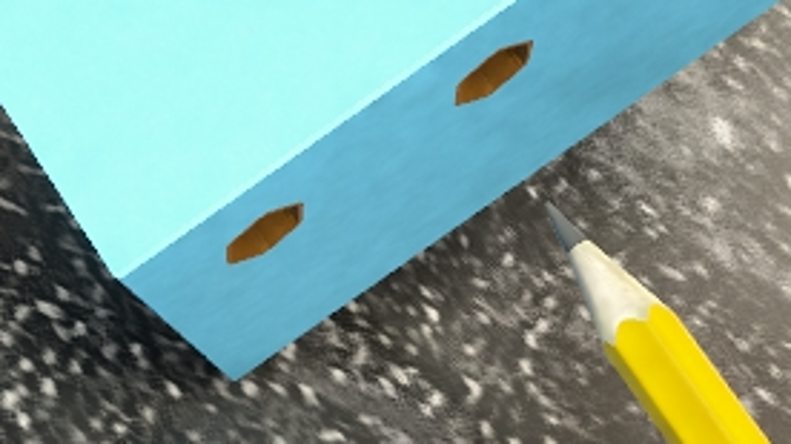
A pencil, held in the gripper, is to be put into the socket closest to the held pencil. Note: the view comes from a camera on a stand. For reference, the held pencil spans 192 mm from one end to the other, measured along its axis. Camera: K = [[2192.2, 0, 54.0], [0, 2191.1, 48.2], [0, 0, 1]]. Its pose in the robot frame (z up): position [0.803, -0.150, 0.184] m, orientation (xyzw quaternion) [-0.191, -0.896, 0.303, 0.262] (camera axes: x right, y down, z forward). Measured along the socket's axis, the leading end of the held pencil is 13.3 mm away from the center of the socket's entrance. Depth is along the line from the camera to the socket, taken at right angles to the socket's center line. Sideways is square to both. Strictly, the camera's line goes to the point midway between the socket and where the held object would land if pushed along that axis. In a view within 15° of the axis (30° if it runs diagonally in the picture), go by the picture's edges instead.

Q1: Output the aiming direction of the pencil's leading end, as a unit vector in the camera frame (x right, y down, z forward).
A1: [-0.43, -0.73, 0.53]
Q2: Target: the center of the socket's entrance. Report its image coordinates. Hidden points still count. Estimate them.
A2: (493, 73)
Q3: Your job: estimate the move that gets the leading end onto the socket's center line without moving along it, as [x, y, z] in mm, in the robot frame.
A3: [-1.9, 0.0, 3.2]
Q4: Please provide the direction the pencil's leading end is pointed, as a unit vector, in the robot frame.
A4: [-0.10, -0.99, -0.04]
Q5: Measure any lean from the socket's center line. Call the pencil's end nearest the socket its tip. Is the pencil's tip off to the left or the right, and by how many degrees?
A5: The right, 1.8°
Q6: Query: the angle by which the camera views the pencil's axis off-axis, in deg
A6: 68.3 deg
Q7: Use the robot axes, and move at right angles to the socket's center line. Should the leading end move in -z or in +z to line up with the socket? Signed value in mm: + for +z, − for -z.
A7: 3.2
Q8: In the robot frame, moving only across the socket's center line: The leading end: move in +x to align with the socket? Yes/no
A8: No
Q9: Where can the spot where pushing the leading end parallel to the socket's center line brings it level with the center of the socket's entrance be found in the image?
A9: (464, 97)
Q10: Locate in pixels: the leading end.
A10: (546, 203)
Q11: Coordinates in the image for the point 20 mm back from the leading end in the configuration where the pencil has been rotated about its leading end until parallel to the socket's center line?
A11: (678, 374)
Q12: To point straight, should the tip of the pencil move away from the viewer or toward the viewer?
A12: toward
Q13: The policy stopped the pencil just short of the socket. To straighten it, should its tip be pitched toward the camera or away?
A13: Its tip should be pitched toward the camera.
